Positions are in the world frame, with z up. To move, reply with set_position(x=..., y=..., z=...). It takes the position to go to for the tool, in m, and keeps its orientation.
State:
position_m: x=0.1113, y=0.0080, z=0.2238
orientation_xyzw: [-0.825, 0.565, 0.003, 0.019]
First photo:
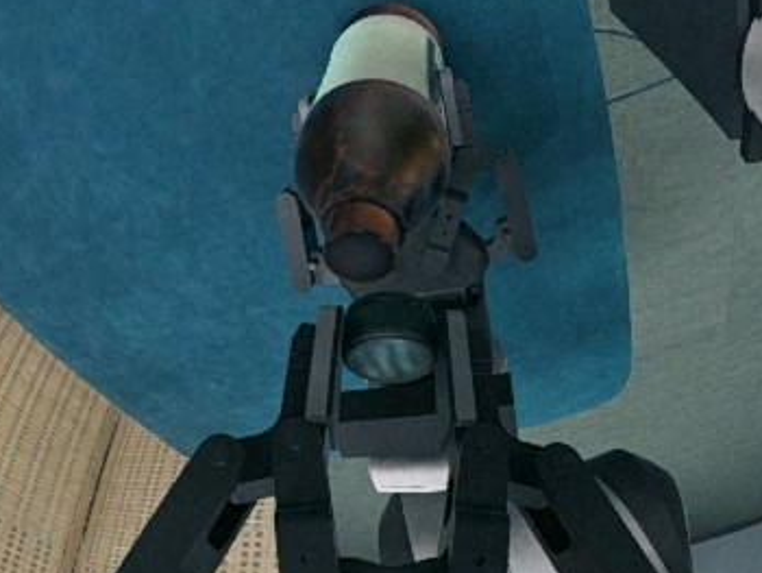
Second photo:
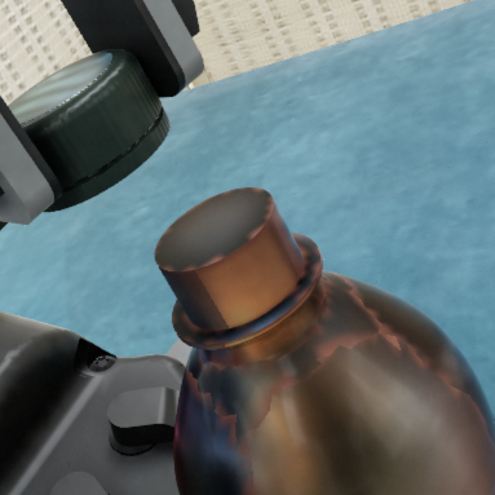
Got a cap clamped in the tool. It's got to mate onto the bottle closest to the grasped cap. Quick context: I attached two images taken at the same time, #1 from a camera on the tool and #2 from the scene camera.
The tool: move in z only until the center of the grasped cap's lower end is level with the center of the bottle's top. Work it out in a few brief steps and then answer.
Now at x=0.1113, y=0.0080, z=0.2238
Move by x=0.0000, y=0.0000, z=-0.0235
x: 0.1113 + 0.0000 = 0.1113
y: 0.0080 + 0.0000 = 0.0080
z: 0.2238 - 0.0235 = 0.2003
=> set_position(x=0.1113, y=0.0080, z=0.2003)
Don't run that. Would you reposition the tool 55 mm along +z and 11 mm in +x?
set_position(x=0.1223, y=0.0080, z=0.2788)
